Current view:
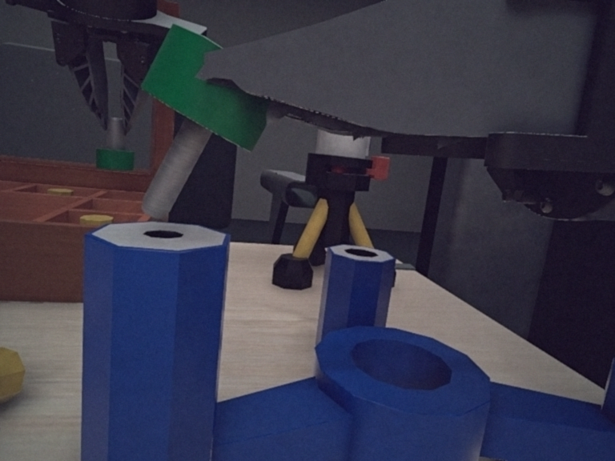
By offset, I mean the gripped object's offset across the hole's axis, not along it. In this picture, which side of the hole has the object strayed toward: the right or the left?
It has strayed toward the left.

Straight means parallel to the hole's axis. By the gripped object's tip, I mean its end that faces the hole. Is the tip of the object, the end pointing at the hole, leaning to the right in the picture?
No
